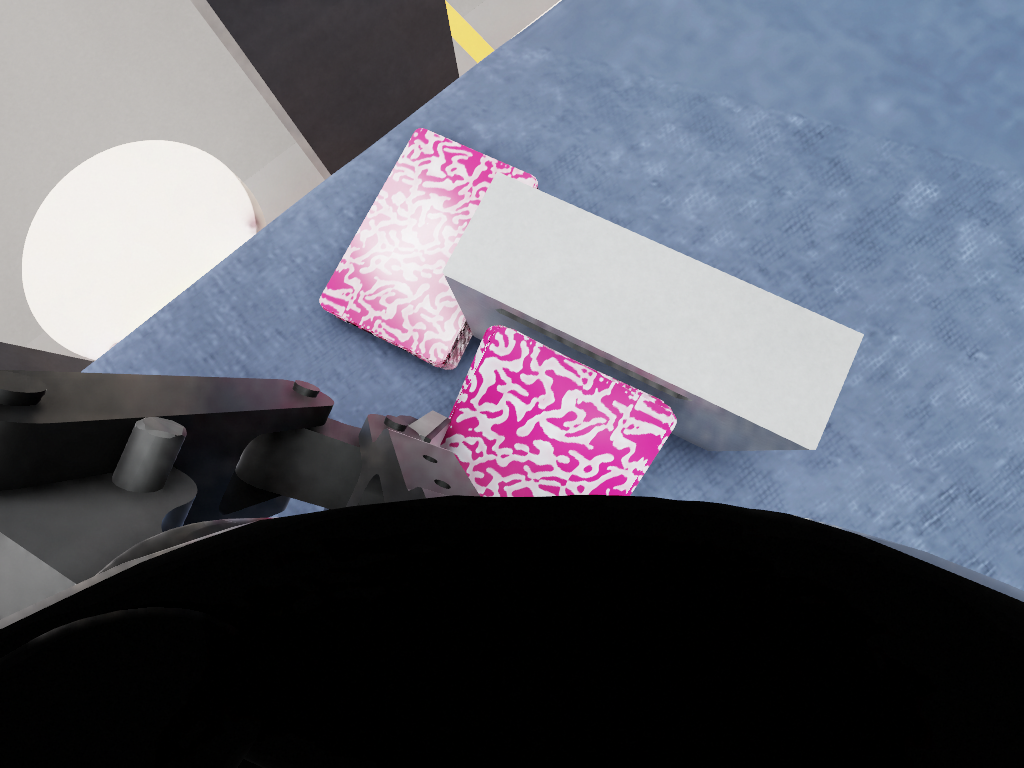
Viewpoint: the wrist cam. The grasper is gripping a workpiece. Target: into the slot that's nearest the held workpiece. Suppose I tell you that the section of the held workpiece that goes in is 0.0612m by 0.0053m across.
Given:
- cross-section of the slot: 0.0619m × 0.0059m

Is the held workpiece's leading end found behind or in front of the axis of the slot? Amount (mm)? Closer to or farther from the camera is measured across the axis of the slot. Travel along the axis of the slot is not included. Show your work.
Leading end at (586,363), slot at (590,353)
Gap along the axis ≈ 2.9 mm
Pushed straight in, it lands at (591,354)
Its miss has a component of 0.4 px away from the viewer
Scale that way ≈ 0.86 px/mm
Offset = 0.4 / 0.86 = 0.5 mm
Final answer: 0.5 mm behind
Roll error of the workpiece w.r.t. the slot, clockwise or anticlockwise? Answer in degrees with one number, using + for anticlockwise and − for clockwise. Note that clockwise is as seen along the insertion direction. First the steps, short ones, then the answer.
Across its leading end, its midline runs from (500,321) to (673,405)
Matched to the slot, that would run from (502,320) to (675,408)
So it's rolled about 7° clockwise
Final answer: -7
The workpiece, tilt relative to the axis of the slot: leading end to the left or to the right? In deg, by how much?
1° right
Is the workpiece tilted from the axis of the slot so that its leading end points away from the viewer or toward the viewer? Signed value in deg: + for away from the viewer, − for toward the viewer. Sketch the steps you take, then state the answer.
If it were straight, the workpiece would be seen about 77° from end-on
It's seen about 98° from end-on
Its back end leans 98 - 77 = 21° away from the viewer, so its leading end points toward the viewer
Final answer: -21
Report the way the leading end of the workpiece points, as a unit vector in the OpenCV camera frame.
[0.42, -0.87, -0.25]
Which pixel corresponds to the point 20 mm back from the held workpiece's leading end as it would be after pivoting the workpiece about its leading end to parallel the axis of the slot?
(556,425)
